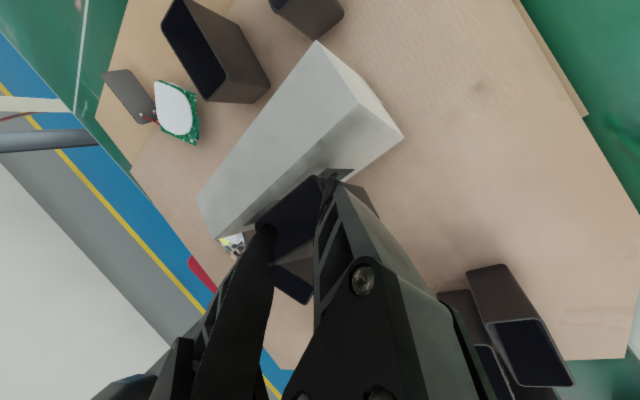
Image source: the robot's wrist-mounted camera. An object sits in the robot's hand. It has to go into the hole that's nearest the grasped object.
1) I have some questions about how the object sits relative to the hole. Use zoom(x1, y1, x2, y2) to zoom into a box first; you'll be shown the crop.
zoom(230, 90, 420, 280)
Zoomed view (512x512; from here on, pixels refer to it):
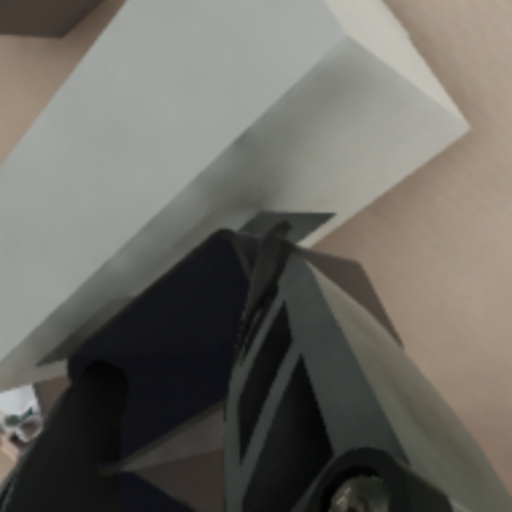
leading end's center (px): [215, 303]
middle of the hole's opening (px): [194, 286]
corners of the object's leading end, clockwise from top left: [64, 356], [224, 222], [353, 254], [209, 351]
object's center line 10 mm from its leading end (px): [230, 341]
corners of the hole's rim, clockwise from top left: [32, 368], [213, 209], [338, 213], [184, 328]
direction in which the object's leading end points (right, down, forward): [-0.37, -0.86, 0.35]
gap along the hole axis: 6.0 mm
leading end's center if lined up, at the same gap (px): [206, 307]
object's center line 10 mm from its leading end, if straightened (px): [235, 340]
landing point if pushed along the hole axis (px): [203, 281]

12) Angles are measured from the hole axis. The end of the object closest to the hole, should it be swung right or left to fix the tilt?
It should be swung left.

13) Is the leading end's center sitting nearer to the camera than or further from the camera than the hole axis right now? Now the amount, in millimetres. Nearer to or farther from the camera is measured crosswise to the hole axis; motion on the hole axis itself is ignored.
Can't tell exactly from this view: probably between 2.0 mm nearer and 9.0 mm further. A closer look or another angle would help.

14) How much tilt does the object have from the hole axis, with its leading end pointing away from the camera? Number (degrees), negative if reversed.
9

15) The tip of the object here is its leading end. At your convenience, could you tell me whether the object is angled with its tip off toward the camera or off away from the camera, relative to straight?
Away

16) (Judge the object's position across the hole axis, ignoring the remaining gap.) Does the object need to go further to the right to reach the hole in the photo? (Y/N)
N

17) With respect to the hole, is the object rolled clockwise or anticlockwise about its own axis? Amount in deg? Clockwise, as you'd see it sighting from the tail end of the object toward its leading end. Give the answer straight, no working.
0°
